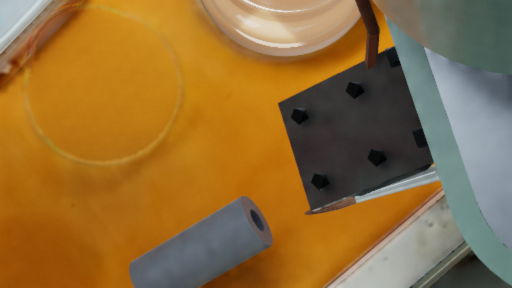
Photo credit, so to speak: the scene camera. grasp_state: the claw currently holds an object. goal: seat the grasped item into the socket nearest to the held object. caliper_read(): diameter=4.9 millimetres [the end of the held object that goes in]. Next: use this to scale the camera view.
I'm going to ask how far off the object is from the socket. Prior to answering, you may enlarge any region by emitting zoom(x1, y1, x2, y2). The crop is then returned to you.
zoom(210, 98, 400, 288)
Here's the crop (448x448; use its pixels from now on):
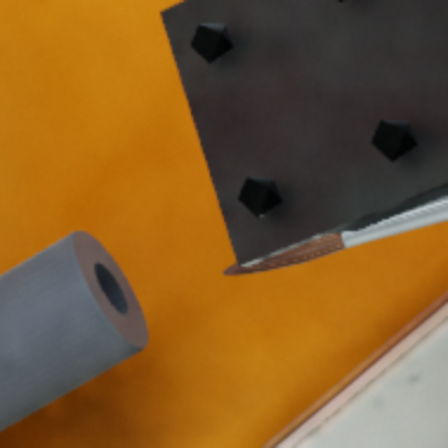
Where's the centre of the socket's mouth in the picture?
(111, 288)
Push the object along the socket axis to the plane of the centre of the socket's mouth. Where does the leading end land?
(132, 325)
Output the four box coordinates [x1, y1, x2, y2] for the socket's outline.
[94, 262, 128, 315]
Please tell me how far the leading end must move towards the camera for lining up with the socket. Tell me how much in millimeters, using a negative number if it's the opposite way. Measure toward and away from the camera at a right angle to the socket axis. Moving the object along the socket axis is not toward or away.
0.1
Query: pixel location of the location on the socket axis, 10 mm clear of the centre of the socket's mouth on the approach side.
(167, 256)
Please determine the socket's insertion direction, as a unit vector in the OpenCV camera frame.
[-0.83, 0.50, 0.25]
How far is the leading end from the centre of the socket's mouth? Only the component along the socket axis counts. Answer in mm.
16.1 mm
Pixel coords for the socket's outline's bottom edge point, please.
(126, 315)
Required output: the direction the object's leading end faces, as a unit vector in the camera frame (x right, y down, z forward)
[-0.93, 0.31, 0.20]
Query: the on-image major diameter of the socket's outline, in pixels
60
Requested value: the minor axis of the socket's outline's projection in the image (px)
17
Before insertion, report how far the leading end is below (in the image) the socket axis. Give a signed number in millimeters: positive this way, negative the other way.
6.3
